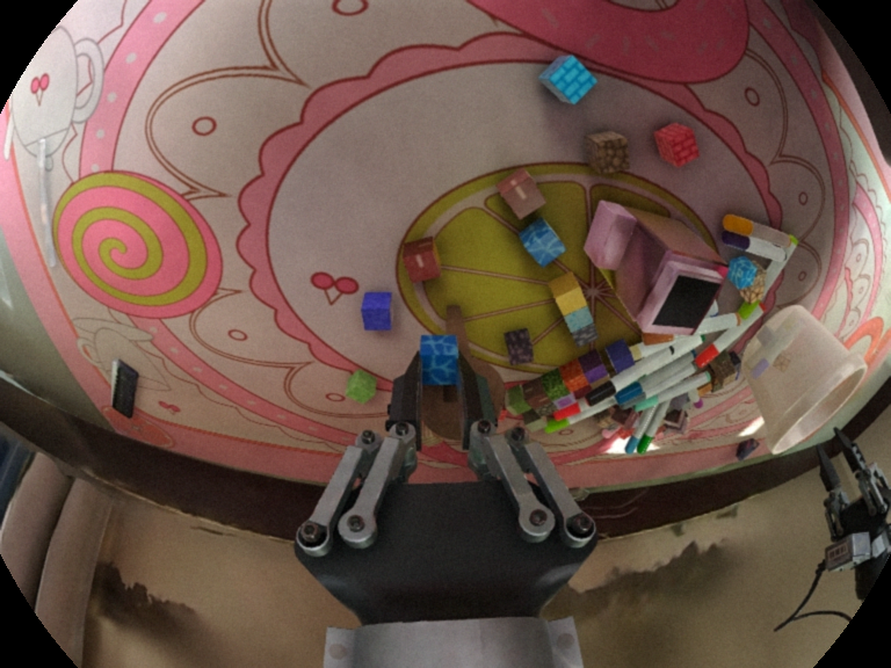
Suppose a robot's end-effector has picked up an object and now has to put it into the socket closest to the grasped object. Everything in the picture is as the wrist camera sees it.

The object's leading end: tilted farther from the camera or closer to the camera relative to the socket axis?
closer

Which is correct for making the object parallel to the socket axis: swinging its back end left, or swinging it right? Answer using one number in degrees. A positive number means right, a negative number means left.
1

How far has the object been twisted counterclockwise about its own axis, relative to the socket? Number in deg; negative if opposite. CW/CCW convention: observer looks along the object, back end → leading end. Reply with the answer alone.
-1

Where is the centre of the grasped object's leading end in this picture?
(438, 373)

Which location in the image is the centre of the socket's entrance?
(461, 387)

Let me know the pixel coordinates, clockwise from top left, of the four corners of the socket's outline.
(442, 373), (477, 372), (481, 401), (443, 402)

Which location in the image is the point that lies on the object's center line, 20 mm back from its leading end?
(438, 344)

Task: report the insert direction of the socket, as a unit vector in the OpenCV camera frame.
[-0.03, 0.73, 0.68]

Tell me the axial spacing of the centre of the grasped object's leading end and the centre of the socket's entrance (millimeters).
10 mm

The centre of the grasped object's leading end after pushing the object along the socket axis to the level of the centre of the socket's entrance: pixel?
(438, 384)

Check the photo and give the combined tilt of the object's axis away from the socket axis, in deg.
11°
